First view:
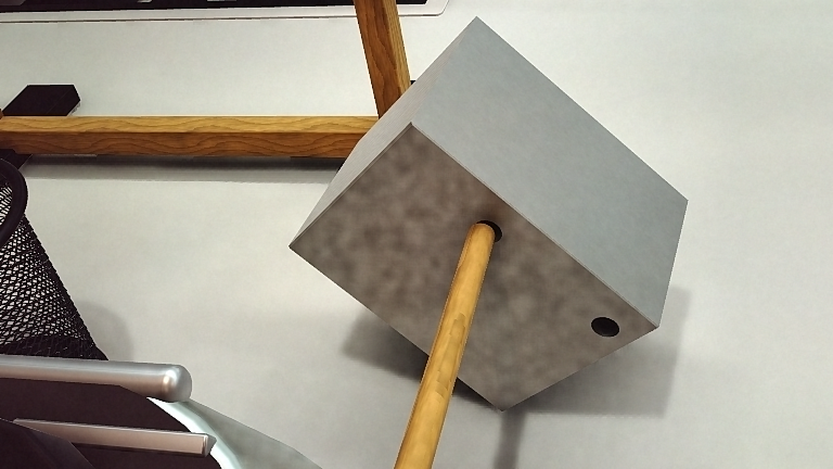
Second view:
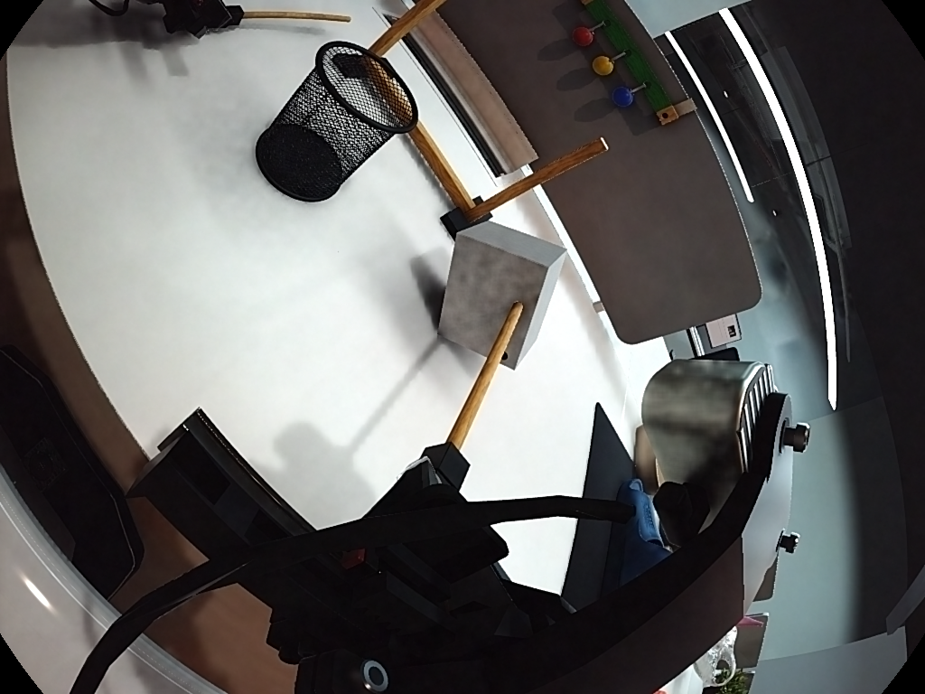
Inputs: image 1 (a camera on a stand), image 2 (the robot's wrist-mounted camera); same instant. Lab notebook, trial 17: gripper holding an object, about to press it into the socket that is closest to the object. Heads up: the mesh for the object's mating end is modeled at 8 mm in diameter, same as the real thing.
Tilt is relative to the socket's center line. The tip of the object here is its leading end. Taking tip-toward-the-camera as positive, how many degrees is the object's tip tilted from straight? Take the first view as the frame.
-8 degrees
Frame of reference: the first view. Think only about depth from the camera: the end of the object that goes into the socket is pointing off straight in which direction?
Away from the camera
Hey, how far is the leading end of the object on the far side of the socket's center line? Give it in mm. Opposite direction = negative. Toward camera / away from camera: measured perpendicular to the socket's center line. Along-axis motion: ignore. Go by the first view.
-0.7
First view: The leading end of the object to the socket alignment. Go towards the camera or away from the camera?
away
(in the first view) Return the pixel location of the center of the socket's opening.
(488,231)
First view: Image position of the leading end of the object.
(482,231)
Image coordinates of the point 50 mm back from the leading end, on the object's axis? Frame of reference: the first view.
(449,343)
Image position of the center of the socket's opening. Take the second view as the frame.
(518,306)
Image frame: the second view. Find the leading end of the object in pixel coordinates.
(518,305)
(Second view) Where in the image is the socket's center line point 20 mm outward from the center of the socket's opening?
(509,316)
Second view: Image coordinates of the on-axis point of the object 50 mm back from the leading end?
(503,338)
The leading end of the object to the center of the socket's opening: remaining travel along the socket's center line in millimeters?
1.7 mm
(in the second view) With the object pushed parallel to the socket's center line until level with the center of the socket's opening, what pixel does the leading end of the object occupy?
(518,304)
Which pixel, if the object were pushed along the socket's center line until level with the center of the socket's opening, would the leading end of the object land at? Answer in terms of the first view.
(484,228)
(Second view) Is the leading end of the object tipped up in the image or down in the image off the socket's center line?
up
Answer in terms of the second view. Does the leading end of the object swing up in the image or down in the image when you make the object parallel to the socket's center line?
down
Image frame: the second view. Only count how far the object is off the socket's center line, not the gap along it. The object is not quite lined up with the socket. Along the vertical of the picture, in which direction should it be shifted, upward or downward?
Downward
